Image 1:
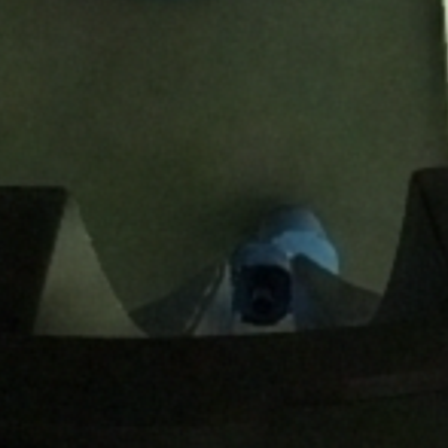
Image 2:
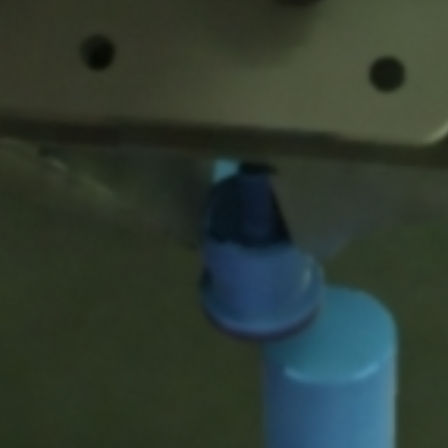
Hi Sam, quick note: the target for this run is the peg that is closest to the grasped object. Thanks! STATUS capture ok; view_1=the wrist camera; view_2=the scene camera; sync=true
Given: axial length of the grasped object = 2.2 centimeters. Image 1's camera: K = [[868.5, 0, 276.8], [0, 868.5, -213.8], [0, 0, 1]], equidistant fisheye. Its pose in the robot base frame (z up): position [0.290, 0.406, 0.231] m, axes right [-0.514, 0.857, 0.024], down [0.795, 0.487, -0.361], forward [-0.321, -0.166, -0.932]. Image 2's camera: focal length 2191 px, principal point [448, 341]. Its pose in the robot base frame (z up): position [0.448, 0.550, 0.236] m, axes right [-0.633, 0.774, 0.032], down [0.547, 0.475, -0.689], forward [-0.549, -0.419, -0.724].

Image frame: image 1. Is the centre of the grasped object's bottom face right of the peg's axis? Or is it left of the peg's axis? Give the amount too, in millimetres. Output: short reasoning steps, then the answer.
Leading end at [260, 273], peg at [298, 267]
Gap along the axis ≈ 4.7 mm
Pushed straight on, it lands at [260, 269]
Its miss has a component of 38.1 px left
Scale that way ≈ 4.97 px/mm
Offset = 38.1 / 4.97 = 7.7 mm
Answer: Left, 7.7 mm
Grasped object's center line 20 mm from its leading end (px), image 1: [262, 303]
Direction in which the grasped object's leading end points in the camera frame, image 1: [-0.03, 0.28, 0.96]
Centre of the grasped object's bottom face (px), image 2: [262, 298]
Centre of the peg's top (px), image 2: [328, 331]
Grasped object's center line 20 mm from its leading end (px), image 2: [254, 179]
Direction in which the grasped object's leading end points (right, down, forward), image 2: [-0.03, 0.63, 0.78]
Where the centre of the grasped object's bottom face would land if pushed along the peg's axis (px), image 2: [263, 326]
